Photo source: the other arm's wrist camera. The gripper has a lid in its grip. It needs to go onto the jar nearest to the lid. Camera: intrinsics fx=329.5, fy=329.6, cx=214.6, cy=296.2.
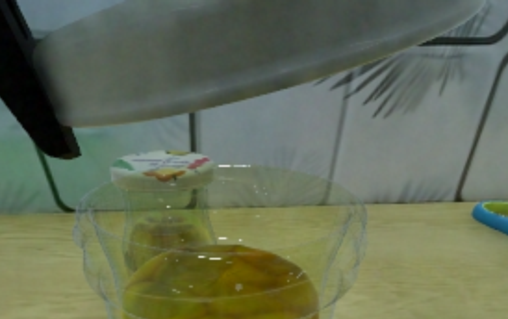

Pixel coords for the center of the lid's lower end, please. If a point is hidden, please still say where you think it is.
(243, 60)

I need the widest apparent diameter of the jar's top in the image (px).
295

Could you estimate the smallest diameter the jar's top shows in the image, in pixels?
100

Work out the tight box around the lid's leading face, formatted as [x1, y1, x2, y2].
[58, 2, 484, 130]

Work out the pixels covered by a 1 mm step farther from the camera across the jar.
1.7

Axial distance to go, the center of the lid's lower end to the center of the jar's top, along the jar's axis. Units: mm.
20.7 mm

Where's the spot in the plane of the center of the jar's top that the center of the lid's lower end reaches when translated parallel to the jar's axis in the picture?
(238, 193)

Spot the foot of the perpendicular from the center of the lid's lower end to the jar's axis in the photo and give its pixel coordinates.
(221, 60)

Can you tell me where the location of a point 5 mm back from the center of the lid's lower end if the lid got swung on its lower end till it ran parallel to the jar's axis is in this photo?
(245, 19)

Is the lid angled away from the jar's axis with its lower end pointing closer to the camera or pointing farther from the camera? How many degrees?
6° farther

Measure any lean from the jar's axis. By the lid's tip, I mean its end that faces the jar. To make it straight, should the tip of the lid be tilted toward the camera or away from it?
The tip should be tilted 6° toward the camera.

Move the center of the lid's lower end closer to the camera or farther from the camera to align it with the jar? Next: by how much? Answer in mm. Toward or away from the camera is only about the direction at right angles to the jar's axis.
0.4 mm farther

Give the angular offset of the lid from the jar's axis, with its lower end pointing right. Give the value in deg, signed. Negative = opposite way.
13

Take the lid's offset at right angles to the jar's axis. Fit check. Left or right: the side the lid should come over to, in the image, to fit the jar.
Left

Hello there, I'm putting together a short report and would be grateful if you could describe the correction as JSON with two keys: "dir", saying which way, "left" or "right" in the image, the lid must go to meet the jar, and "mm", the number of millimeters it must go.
{"dir": "left", "mm": 3.4}

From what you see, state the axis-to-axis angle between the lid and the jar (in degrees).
14
